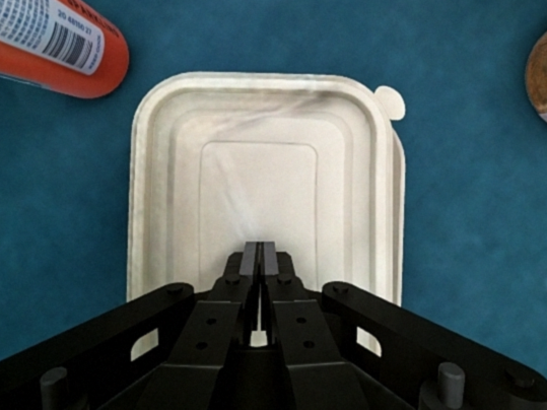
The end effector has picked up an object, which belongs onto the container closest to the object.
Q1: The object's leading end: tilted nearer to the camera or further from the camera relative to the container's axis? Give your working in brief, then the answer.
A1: If it were straight, the object would be seen about 17° from end-on
It's seen about 14° from end-on
Its tail end leans 17 - 14 = 3° nearer to the camera, so its leading end points further from the camera
So: further
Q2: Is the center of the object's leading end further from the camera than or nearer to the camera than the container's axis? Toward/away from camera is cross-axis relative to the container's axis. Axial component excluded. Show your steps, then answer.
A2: Leading end at (265, 257), container at (278, 276)
Gap along the axis ≈ 11.1 mm
Pushed straight on, it lands at (265, 251)
Its miss has a component of 25.3 px nearer to the camera
Scale that way ≈ 1.82 px/mm
Offset = 25.3 / 1.82 = 13.9 mm
So: nearer
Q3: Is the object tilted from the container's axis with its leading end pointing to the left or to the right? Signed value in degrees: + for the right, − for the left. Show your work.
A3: Leading end at (265, 257)
10 mm back along its center line: (265, 262)
If it were straight, that would be at (265, 263)
The difference has a component of 0.5 px to the right
At about 2.09 px/mm, that's 0.5 / 2.09 = 0.2 mm
Its tail end leans asin(0.2 / 10) = 1° that way, so its leading end points to the left
So: -1
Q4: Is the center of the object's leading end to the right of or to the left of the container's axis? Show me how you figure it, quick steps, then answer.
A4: Leading end at (265, 257), container at (278, 276)
Gap along the axis ≈ 11.1 mm
Pushed straight on, it lands at (265, 251)
Its miss has a component of 12.6 px to the left
Scale that way ≈ 1.84 px/mm
Offset = 12.6 / 1.84 = 6.8 mm
So: left
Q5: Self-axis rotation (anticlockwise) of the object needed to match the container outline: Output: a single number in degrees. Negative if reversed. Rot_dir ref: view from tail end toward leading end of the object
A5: +1
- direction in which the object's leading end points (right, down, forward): [-0.03, 0.02, 1.00]
